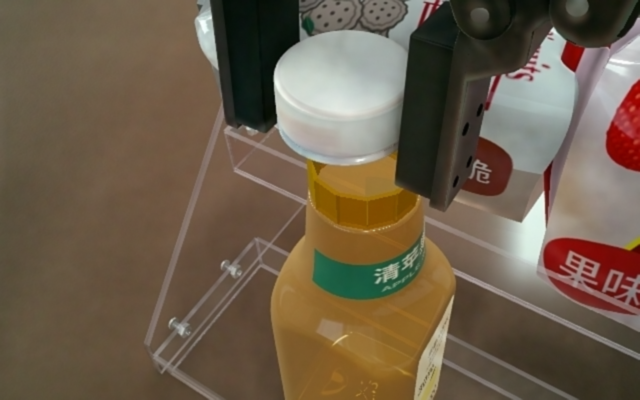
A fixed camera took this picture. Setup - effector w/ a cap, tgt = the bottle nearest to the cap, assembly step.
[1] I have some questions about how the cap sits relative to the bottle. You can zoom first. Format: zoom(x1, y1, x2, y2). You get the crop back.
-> zoom(240, 0, 500, 260)
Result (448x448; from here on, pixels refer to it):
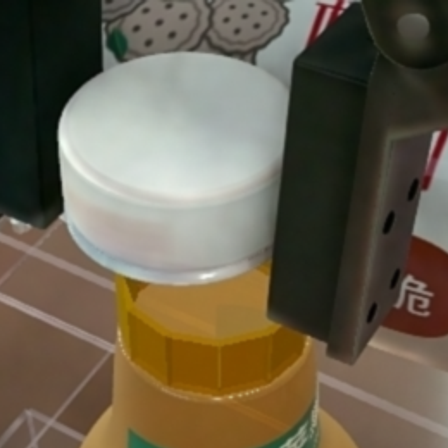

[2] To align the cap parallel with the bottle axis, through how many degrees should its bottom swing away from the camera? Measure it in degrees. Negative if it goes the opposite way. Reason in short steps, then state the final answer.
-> Bottom at (183, 203)
10 mm back along its center line: (182, 155)
If it were straight, that would be at (182, 155)
The difference has a component of 0.5 px farther from the camera
At about 4.05 px/mm, that's 0.5 / 4.05 = 0.1 mm
Its top leans asin(0.1 / 10) = 1° that way, so its bottom points closer to the camera
So: 1

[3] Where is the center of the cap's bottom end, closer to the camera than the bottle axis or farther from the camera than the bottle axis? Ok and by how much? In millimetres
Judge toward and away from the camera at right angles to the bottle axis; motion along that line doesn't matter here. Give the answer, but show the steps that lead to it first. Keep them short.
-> Bottom at (183, 203), bottle at (214, 270)
Gap along the axis ≈ 8.4 mm
Pushed straight on, it lands at (183, 240)
Its miss has a component of 30.3 px farther from the camera
Scale that way ≈ 4.16 px/mm
Offset = 30.3 / 4.16 = 7.3 mm
So: 7.3 mm farther

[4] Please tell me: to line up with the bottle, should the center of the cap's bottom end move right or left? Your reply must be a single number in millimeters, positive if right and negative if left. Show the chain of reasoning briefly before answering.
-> Bottom at (183, 203), bottle at (214, 270)
Gap along the axis ≈ 8.4 mm
Pushed straight on, it lands at (183, 240)
Its miss has a component of 30.8 px left
Scale that way ≈ 5.97 px/mm
Offset = 30.8 / 5.97 = 5.2 mm
So: 5.2
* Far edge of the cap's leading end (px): (183, 130)
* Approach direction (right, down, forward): [0.05, 0.66, 0.75]
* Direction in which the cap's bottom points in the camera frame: [0.04, 0.67, 0.74]
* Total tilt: 1 degree
